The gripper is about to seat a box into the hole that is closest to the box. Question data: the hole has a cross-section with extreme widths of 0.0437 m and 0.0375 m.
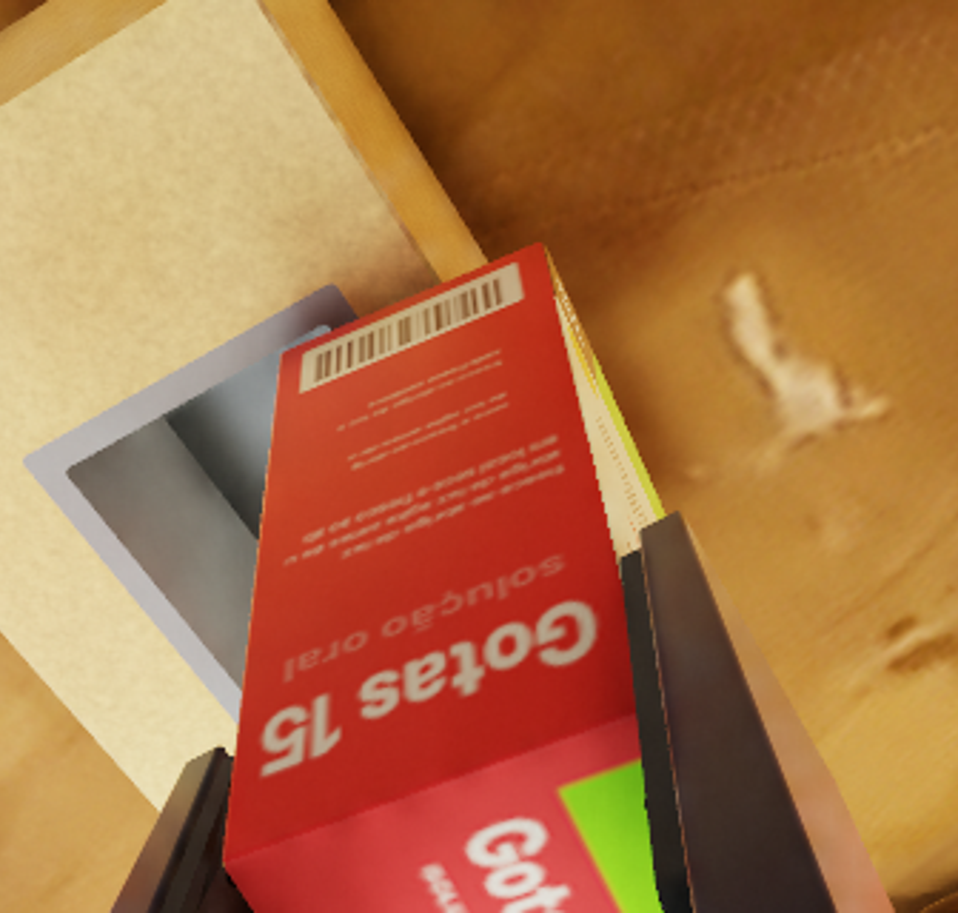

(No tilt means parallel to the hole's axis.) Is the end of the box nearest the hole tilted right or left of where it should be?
right
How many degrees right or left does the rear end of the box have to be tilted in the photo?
2° right.
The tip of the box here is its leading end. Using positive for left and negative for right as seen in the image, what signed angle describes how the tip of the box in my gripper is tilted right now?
-2°
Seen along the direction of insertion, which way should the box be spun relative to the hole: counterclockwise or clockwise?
It should be spun counterclockwise.
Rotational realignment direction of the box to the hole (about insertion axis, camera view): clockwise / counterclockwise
counterclockwise
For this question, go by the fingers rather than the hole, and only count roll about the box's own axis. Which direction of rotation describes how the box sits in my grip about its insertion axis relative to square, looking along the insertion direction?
Clockwise
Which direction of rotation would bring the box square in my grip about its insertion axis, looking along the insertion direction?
Counterclockwise
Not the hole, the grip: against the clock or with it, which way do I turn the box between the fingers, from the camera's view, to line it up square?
against
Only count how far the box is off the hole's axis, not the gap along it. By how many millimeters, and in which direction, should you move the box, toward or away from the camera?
13 mm away from the camera
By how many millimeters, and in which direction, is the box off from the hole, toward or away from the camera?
13 mm toward the camera
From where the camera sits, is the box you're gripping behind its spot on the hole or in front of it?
In front
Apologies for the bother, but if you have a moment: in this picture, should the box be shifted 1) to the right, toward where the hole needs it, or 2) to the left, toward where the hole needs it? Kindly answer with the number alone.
2
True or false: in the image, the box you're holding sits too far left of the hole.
False
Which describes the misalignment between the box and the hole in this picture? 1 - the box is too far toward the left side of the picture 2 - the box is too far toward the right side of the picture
2
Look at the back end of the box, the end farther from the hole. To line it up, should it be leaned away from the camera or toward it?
Away
